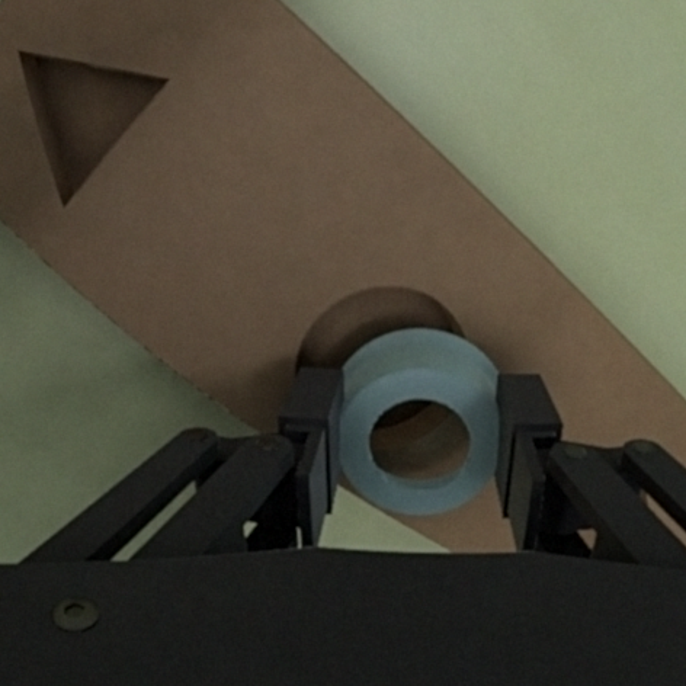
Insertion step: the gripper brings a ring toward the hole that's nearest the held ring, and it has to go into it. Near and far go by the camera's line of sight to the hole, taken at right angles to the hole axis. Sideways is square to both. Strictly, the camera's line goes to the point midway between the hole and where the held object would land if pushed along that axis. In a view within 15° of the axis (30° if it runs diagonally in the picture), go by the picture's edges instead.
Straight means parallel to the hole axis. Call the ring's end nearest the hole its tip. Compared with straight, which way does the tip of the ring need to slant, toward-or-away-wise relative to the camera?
Toward the camera
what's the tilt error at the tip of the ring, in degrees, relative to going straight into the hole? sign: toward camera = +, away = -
-11.4°
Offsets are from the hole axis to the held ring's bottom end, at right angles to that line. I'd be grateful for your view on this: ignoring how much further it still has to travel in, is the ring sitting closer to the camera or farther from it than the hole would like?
farther
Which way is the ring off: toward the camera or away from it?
Away from the camera, 9 mm.
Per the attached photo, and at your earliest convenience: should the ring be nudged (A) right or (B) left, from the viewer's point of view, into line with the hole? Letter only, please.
B
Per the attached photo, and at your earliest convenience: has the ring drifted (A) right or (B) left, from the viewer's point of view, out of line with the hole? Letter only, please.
A
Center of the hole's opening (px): (384, 372)
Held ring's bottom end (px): (419, 413)
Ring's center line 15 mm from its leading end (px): (419, 444)
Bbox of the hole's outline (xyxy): [295, 285, 468, 449]
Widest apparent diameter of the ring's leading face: 178 px
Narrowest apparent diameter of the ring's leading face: 162 px
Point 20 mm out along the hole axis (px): (409, 414)
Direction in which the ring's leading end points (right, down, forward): [-0.01, -0.04, 1.00]
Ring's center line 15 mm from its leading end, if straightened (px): (441, 449)
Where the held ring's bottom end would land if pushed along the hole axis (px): (410, 400)
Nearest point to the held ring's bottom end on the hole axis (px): (391, 384)
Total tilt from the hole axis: 15.8°
